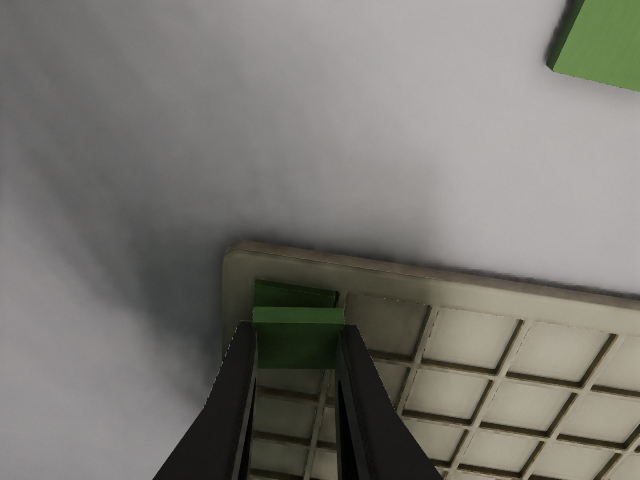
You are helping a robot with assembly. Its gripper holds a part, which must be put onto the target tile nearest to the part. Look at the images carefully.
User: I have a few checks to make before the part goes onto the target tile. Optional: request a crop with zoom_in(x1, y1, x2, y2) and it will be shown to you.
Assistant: zoom_in(190, 250, 390, 450)
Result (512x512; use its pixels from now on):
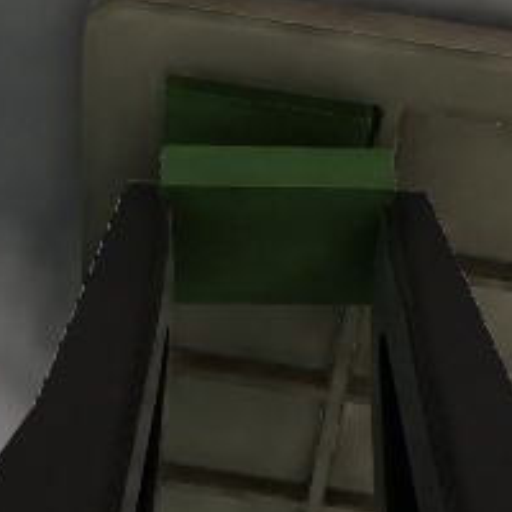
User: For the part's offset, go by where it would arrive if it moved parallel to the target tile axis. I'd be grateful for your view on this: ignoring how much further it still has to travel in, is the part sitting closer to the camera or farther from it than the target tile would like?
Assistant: closer
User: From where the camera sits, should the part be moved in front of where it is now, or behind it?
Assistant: behind
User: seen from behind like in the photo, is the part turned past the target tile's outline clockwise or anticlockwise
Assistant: anticlockwise
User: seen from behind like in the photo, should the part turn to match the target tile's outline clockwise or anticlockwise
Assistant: clockwise
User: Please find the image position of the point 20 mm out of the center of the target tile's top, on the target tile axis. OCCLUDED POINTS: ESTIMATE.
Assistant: (232, 305)
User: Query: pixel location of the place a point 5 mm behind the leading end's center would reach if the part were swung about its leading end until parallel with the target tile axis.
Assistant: (269, 241)
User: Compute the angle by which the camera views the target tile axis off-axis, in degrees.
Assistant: 44°
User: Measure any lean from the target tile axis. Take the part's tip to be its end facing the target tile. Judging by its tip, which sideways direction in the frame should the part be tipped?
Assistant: Right
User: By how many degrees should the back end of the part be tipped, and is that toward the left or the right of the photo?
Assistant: 9°, toward the left.
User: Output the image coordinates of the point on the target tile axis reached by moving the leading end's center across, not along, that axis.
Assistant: (246, 237)
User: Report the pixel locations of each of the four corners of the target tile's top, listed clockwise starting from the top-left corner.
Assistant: (162, 87), (372, 120), (346, 265), (155, 235)
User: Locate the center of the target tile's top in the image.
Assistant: (258, 180)
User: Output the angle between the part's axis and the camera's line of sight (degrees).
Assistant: 57°
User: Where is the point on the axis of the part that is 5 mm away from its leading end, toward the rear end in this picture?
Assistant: (275, 247)
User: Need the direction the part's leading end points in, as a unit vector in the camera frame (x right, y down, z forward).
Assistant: [-0.02, -0.72, 0.69]
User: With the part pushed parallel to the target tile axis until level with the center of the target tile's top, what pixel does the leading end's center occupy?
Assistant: (286, 153)
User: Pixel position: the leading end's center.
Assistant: (276, 209)
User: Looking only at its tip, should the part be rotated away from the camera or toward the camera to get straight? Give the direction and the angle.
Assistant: Away from the camera, 11°
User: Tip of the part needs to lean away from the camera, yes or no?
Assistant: Yes
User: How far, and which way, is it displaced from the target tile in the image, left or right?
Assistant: 2.7 mm right
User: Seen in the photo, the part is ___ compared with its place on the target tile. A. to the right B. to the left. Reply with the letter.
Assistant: A
